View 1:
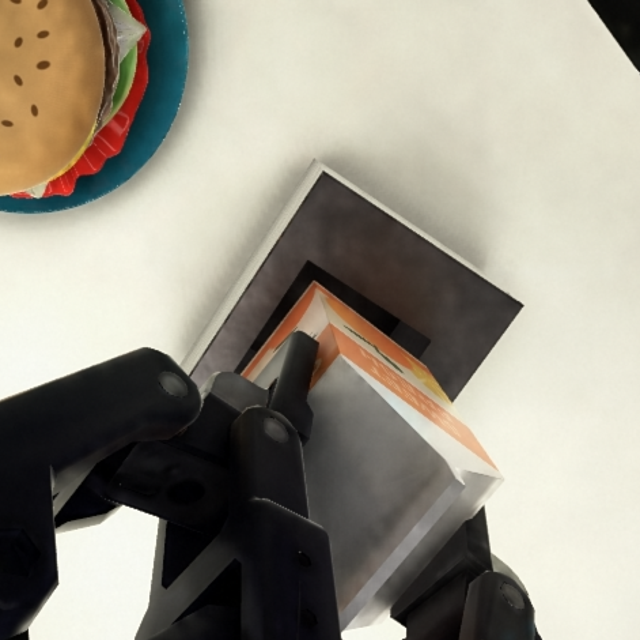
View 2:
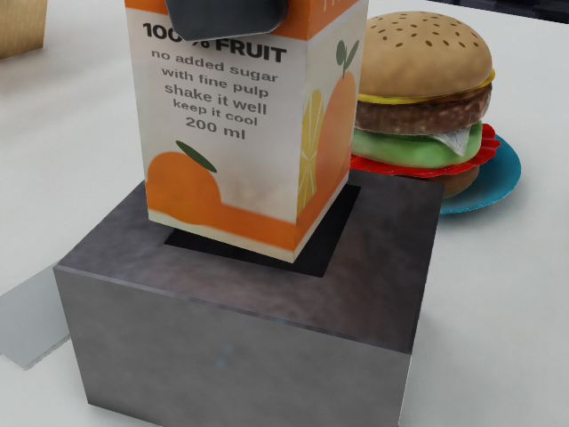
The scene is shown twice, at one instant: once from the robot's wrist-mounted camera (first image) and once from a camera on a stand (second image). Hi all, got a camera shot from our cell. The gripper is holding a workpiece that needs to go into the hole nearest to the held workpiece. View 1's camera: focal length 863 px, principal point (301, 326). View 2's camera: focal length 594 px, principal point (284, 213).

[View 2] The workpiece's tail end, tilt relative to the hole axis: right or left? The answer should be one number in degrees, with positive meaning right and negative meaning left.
2.1
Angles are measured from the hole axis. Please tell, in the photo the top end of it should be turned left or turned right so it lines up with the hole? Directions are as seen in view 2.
left
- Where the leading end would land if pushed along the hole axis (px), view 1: (327, 371)
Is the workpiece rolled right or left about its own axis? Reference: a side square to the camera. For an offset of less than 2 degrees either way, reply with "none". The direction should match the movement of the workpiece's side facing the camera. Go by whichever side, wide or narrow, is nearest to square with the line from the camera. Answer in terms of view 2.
Left
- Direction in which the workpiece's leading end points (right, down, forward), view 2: [-0.05, 0.82, 0.57]
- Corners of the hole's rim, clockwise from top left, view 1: (307, 259), (432, 340), (352, 452), (229, 377)
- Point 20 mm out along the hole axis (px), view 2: (269, 143)
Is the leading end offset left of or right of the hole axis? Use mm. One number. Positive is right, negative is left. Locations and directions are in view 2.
-3.8
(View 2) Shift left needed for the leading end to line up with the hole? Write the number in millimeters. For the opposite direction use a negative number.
-3.8
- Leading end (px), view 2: (254, 198)
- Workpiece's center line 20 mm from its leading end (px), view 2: (256, 126)
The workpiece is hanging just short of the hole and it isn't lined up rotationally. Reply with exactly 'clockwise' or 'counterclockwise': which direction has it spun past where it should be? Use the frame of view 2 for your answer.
clockwise
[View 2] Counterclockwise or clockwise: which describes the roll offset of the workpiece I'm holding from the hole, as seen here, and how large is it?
Clockwise, 4.6°.
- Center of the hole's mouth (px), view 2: (269, 213)
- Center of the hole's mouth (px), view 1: (330, 359)
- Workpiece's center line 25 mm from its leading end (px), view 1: (337, 405)
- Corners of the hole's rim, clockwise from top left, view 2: (229, 163), (361, 186), (322, 278), (163, 243)
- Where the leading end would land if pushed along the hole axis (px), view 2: (255, 213)
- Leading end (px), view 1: (328, 376)
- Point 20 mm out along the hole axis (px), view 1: (336, 382)
